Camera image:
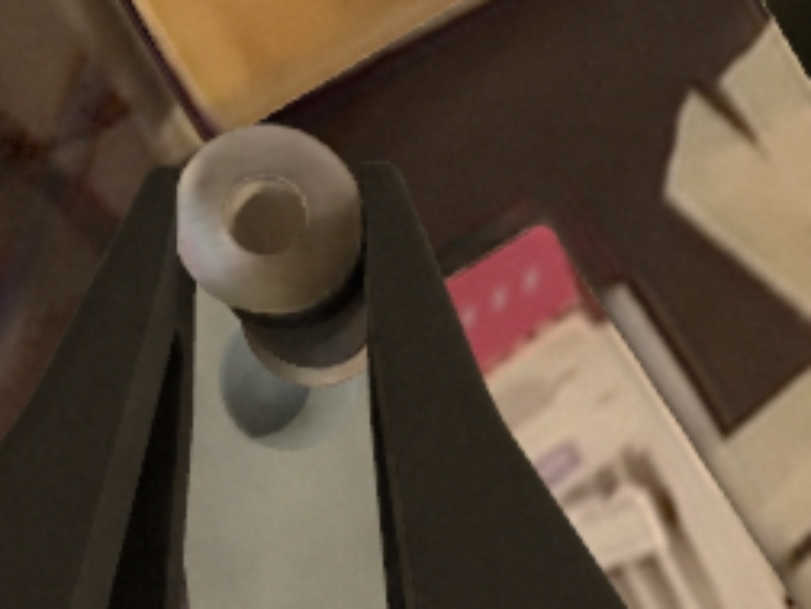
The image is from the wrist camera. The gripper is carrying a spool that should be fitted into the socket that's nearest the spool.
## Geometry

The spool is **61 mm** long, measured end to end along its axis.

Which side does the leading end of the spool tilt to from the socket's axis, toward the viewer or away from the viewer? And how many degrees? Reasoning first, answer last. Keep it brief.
Leading end at (315, 313)
50 mm back along its center line: (273, 244)
If it were straight, that would be at (468, 304)
The difference has a component of 180.3 px toward the viewer
At about 9.42 px/mm, that's 180.3 / 9.42 = 19.1 mm
Its rear end leans asin(19.1 / 50) = 22° that way, so its leading end points away from the viewer
=> 22° away
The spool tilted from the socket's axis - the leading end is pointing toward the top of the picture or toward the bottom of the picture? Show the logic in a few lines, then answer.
Leading end at (315, 313)
50 mm back along its center line: (273, 244)
If it were straight, that would be at (468, 304)
The difference has a component of 55.0 px toward the top of the picture
At about 10.27 px/mm, that's 55.0 / 10.27 = 5.4 mm
Its rear end leans asin(5.4 / 50) = 6° that way, so its leading end points toward the bottom of the picture
=> Down
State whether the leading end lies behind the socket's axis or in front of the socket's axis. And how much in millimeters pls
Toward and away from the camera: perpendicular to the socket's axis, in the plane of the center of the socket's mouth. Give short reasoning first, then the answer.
Leading end at (315, 313), socket at (289, 375)
Gap along the axis ≈ 35.3 mm
Pushed straight in, it lands at (250, 317)
Its miss has a component of 39.9 px toward the viewer
Scale that way ≈ 5.84 px/mm
Offset = 39.9 / 5.84 = 6.8 mm
=> 6.8 mm in front
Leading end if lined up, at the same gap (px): (363, 383)
